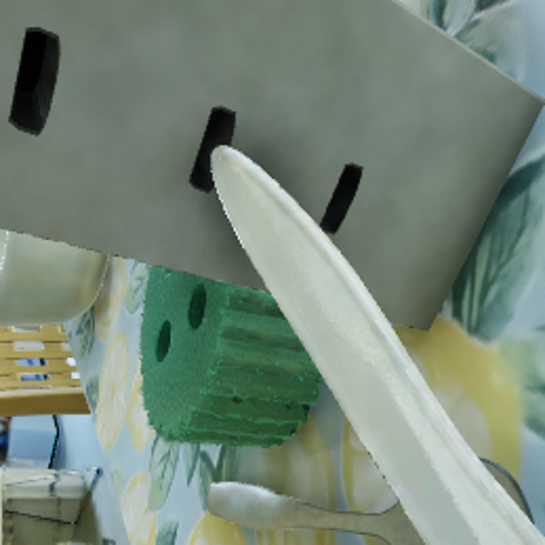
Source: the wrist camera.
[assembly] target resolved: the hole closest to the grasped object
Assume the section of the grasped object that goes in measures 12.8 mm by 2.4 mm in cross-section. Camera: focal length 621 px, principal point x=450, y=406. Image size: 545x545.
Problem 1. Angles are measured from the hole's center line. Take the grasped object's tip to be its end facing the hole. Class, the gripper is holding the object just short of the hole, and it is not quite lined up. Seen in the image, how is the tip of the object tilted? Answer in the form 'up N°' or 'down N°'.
up 17°

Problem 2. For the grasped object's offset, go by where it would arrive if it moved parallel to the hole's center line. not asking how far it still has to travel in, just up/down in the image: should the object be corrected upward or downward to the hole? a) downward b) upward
a

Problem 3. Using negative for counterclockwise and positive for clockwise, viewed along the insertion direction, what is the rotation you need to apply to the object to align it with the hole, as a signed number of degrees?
-8°

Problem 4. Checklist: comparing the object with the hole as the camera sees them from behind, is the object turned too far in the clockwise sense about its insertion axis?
Yes

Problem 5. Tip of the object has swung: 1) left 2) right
1

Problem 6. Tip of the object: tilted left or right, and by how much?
Left by 7°
